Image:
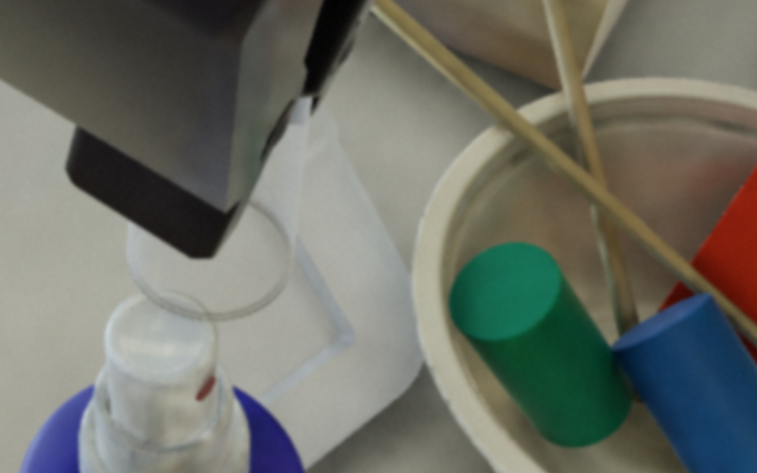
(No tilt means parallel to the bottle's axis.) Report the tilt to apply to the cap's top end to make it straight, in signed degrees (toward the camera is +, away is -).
+3.0°

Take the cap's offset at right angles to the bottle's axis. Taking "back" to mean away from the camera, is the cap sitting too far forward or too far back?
too far back

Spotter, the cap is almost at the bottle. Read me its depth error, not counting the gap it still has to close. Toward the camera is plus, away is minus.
-7.6 mm

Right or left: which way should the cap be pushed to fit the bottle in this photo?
It should be pushed to the left.
